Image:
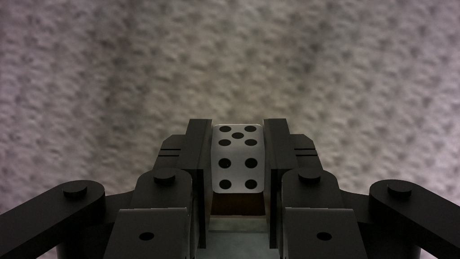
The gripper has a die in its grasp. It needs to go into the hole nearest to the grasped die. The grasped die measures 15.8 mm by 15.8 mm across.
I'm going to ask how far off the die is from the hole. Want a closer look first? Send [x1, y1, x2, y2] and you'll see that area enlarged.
[170, 109, 320, 259]
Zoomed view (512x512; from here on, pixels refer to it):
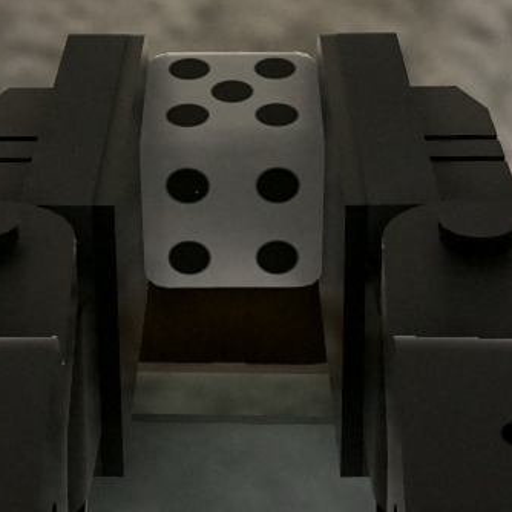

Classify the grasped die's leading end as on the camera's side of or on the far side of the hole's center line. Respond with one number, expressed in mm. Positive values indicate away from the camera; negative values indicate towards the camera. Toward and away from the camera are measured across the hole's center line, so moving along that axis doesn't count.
-4.3

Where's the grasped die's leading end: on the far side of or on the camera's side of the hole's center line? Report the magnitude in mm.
4.3 mm to the camera's side

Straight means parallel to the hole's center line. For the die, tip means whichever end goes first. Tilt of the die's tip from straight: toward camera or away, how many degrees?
Away, 15°

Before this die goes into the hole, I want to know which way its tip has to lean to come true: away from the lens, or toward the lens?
Toward the lens

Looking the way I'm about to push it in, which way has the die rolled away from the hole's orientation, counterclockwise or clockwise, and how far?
Counterclockwise, 2°.

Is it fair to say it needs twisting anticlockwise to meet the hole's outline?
No

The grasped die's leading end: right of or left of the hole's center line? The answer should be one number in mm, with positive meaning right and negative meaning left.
0.3

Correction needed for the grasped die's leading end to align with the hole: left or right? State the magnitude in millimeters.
0.3 mm left
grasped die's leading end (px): (233, 241)
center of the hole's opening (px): (230, 316)
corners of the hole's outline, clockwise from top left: (134, 273), (334, 276), (338, 365), (114, 362)
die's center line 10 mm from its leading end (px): (232, 148)
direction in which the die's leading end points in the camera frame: [0.02, 0.85, 0.52]
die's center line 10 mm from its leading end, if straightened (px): (232, 135)
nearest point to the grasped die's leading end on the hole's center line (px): (230, 223)
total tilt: 15°
